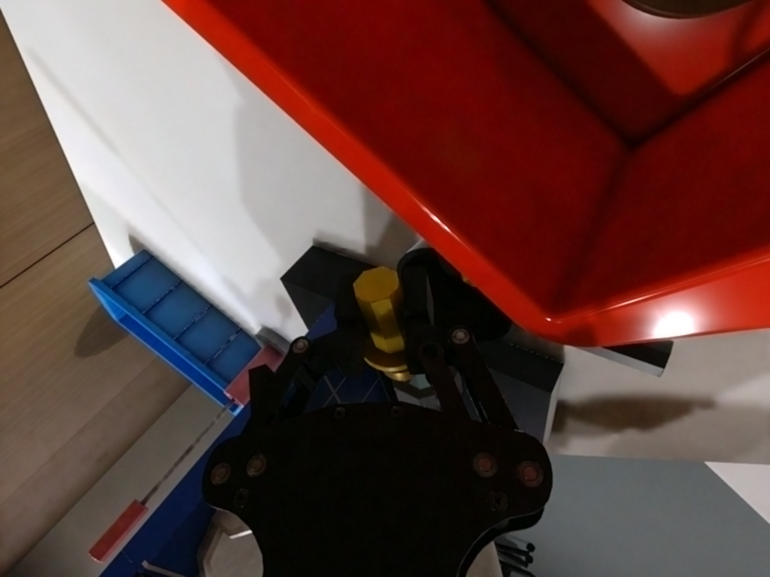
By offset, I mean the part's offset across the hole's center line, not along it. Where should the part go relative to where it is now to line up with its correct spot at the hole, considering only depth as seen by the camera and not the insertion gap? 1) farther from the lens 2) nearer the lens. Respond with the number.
1

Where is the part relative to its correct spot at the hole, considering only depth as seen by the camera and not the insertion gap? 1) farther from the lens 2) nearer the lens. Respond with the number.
2

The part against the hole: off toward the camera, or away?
toward the camera

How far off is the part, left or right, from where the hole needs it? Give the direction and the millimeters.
7.7 mm left
